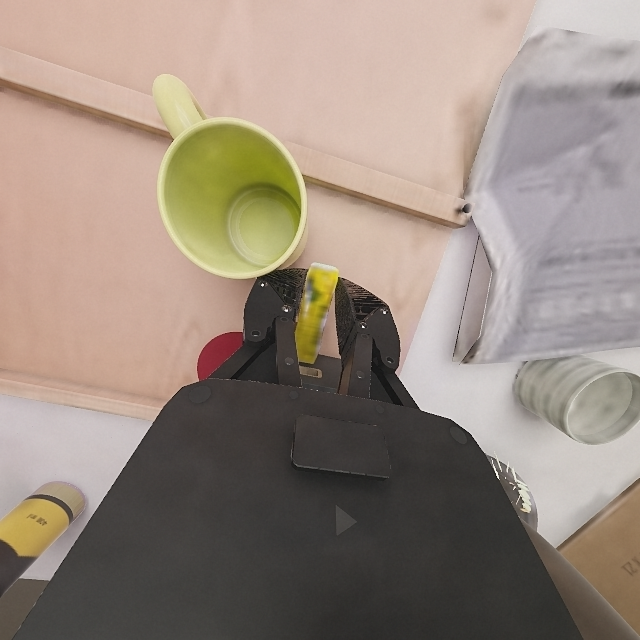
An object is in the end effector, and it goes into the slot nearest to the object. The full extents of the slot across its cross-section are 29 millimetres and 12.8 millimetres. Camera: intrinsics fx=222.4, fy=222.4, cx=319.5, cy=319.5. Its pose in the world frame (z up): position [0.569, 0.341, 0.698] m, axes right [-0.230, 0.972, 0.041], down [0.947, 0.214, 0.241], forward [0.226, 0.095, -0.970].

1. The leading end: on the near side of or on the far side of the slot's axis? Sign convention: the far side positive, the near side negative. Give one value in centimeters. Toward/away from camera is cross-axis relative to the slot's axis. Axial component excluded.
1.40
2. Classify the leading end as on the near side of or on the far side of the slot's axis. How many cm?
1.40 cm to the far side
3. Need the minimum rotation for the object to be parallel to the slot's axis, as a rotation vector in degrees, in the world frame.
[0, -15, -1]
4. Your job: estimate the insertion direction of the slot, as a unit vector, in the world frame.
[1.00, 0.00, 0.00]
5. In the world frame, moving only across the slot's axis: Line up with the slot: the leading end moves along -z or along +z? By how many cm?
1.41 cm +z
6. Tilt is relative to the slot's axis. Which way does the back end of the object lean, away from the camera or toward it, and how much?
Toward the camera, 15 degrees.
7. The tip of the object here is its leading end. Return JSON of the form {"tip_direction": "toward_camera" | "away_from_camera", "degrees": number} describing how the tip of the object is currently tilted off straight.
{"tip_direction": "away_from_camera", "degrees": 15}
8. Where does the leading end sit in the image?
[302, 359]
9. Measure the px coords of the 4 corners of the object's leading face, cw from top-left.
[291, 354], [314, 359], [314, 365], [290, 360]
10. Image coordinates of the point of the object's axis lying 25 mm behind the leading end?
[307, 338]
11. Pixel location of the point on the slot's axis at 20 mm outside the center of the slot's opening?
[307, 349]
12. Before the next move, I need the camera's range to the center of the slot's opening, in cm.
20.3 cm
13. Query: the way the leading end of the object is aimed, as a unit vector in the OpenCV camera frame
[-0.22, 0.85, 0.47]
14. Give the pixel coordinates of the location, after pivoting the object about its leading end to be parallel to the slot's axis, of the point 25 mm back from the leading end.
[308, 335]
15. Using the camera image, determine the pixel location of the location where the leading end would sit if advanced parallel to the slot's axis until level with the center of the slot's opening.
[301, 363]
